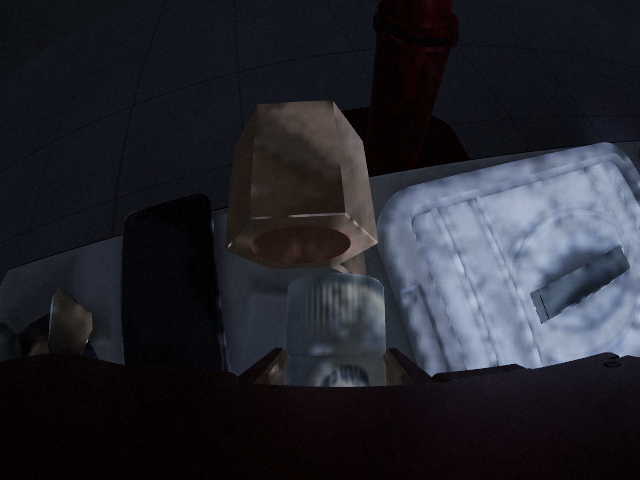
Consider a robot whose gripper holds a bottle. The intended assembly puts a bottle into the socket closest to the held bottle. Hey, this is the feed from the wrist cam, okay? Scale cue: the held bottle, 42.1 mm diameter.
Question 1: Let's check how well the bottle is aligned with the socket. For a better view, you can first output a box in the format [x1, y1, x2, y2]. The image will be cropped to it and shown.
[190, 150, 490, 450]
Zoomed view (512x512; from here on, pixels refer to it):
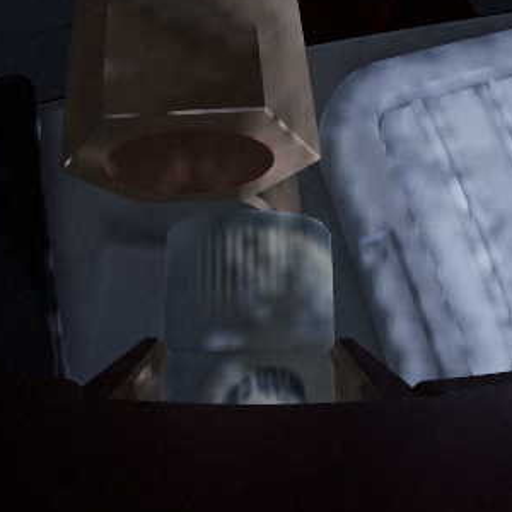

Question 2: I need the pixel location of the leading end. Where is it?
[248, 231]

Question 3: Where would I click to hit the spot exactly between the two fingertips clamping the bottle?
[248, 382]

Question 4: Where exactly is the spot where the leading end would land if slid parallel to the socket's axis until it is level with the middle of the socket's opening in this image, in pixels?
[244, 167]

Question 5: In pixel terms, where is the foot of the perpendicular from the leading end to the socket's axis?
[192, 231]

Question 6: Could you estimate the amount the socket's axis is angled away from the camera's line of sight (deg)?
68°

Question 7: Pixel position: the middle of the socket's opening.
[189, 166]

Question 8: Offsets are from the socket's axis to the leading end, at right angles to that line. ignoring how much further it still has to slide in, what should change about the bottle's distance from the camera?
make it closer

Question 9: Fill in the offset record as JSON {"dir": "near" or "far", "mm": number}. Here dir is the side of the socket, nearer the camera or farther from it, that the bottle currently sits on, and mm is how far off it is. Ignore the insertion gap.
{"dir": "far", "mm": 3.1}

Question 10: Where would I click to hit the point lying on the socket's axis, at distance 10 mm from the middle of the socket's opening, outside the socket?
[191, 202]

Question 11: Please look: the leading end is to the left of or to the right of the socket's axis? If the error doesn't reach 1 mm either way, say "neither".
right

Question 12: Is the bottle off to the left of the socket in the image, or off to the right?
It's off to the right.

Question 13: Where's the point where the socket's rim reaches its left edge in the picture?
[106, 170]

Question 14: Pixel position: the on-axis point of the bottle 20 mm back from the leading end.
[248, 307]

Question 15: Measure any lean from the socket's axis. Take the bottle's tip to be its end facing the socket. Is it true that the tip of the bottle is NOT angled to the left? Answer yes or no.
yes

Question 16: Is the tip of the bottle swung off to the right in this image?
Yes.

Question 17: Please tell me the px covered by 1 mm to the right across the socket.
3.8

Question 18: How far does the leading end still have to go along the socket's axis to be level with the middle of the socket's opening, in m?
0.0179 m
